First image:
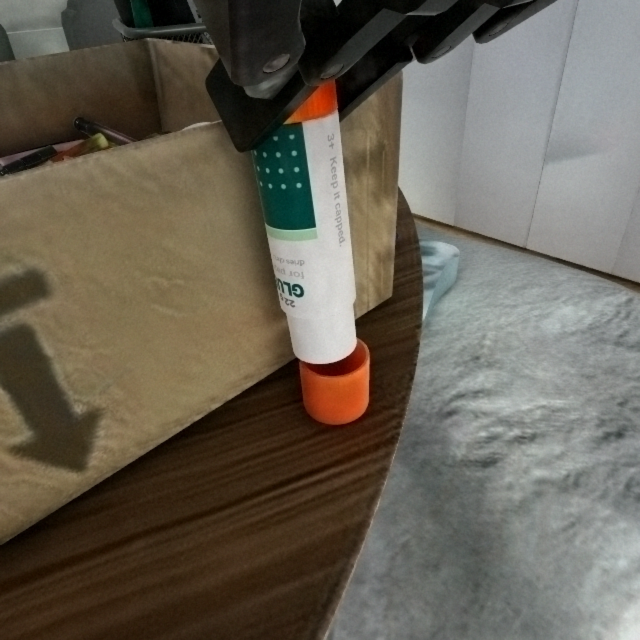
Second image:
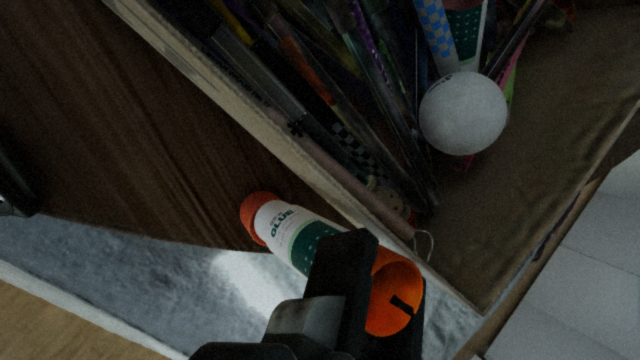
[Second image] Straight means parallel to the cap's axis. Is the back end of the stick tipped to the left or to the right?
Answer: right
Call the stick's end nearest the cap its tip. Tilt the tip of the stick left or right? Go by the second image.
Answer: Right
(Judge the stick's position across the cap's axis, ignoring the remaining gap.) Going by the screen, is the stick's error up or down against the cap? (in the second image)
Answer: The error is up on the screen.
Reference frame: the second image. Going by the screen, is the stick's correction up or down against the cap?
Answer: The correction is down on the screen.
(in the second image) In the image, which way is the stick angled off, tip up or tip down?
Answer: Tip down
